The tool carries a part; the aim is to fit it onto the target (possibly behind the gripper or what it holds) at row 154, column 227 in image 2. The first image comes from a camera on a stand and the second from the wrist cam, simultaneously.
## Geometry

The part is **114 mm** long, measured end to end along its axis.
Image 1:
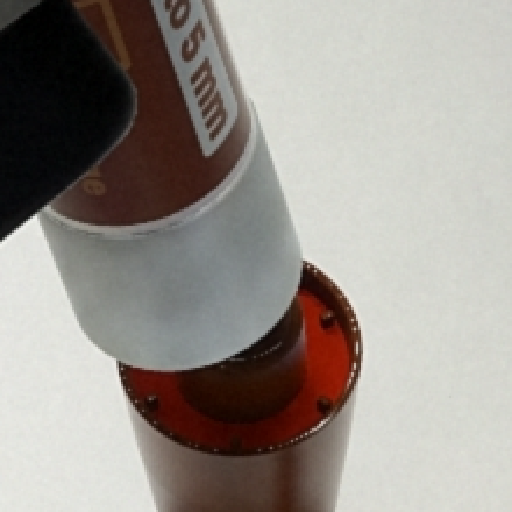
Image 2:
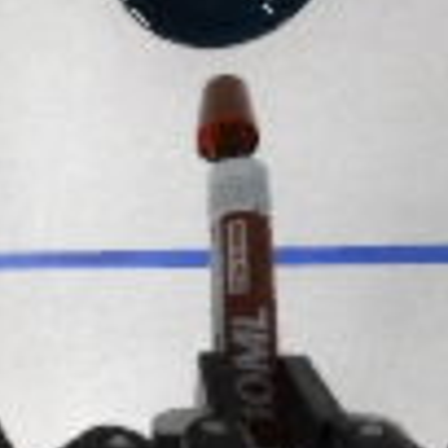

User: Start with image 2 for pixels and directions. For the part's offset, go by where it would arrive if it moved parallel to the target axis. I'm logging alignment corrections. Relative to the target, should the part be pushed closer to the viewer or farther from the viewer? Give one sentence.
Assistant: It should be pushed closer to the viewer.
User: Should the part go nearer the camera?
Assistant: Yes
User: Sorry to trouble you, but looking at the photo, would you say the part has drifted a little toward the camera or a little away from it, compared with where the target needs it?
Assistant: away
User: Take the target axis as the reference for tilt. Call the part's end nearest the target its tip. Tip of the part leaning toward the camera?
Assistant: Yes
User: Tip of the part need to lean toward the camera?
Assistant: No
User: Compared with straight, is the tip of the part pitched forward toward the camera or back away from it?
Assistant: The tip is pitched forward toward the camera.
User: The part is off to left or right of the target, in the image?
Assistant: Right
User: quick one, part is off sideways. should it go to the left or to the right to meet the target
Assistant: to the left
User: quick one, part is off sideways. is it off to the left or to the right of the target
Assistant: to the right
